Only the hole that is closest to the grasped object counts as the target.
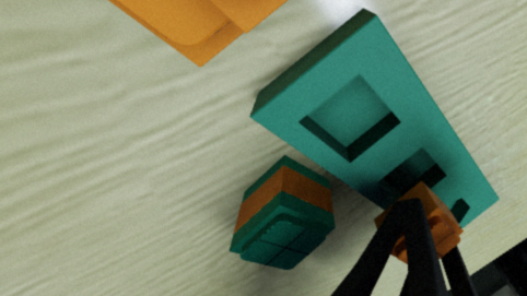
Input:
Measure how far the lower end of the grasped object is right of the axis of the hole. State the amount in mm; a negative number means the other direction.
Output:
-9.1
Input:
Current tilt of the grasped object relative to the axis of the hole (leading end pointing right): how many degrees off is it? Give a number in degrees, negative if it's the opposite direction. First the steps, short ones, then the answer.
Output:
Leading end at [412, 212]
10 mm back along its center line: [420, 226]
If it were straight, that would be at [419, 226]
The difference has a component of 0.3 px right
At about 1.93 px/mm, that's 0.3 / 1.93 = 0.2 mm
Its tail end leans asin(0.2 / 10) = 1° that way, so its leading end points left
Final answer: -1
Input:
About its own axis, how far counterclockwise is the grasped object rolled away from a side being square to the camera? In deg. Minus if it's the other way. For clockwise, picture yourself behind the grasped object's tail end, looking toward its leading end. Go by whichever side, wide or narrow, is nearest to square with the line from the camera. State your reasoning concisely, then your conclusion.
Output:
Across its leading end, its midline runs from [390, 230] to [435, 194]
Square to the camera, that would run from [387, 226] to [437, 198]
So it's rolled about 16° counterclockwise
Final answer: 16
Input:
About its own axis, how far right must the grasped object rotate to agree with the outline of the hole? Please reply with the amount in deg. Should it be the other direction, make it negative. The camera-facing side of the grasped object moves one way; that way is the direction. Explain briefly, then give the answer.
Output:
Across its leading end, its midline runs from [390, 230] to [435, 194]
Matched to the hole, that would run from [390, 230] to [435, 194]
So it's rolled about 0°
Final answer: 0
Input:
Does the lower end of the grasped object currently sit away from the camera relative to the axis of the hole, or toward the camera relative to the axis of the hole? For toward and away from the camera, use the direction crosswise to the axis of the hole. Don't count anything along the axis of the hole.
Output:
Away
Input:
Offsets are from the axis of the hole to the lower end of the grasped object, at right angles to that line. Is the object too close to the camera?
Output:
No.
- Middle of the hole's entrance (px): [413, 179]
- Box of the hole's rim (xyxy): [376, 146, 447, 207]
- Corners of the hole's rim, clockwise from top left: [376, 183], [422, 146], [447, 175], [406, 207]
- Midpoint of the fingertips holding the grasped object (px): [423, 213]
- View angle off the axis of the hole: 47°
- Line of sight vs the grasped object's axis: 53°
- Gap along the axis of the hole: 15.8 mm
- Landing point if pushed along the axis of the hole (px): [403, 192]
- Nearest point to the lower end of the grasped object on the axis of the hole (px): [424, 197]
